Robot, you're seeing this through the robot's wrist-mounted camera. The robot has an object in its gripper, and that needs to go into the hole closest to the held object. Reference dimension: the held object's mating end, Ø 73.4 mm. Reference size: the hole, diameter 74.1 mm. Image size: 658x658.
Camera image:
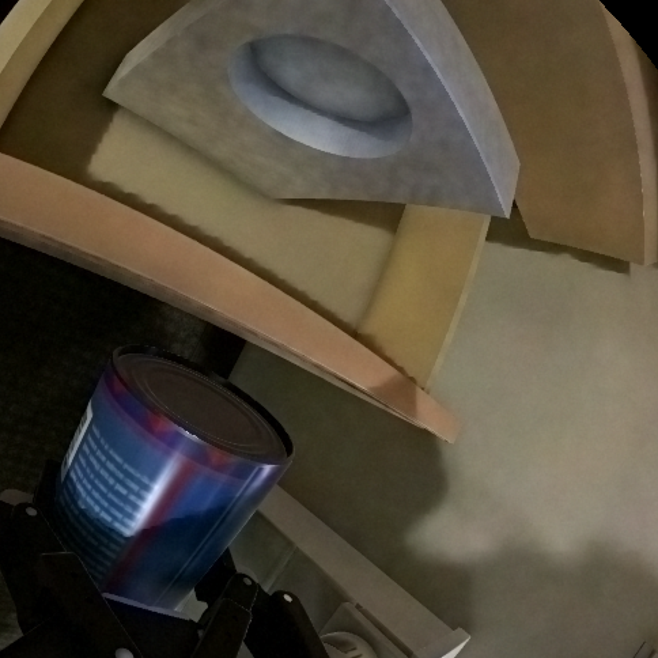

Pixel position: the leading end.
(209, 396)

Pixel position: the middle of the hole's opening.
(318, 102)

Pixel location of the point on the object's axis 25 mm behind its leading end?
(176, 451)

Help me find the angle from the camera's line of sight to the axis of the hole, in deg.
54

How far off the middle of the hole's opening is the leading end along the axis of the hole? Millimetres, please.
122.0 mm

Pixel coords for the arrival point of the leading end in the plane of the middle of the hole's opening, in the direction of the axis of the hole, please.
(333, 111)

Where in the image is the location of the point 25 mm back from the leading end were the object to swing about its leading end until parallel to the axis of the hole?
(180, 458)

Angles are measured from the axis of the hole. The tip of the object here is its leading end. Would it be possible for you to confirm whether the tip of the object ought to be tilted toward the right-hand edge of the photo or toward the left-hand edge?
It ought to be tilted toward the left-hand edge.

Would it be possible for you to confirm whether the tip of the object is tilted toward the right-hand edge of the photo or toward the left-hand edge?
It is tilted toward the right-hand edge.

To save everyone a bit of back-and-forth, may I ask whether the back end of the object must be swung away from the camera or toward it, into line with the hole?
Toward

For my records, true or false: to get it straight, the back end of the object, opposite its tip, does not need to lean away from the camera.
True

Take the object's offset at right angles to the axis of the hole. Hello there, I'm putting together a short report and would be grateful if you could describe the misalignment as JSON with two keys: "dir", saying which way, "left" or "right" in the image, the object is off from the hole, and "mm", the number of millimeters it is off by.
{"dir": "right", "mm": 6.5}

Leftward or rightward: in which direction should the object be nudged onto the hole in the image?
Leftward

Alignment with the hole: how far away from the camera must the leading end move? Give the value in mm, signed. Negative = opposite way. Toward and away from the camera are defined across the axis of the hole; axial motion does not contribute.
-1.2

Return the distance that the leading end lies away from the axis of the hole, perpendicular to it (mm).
6.6
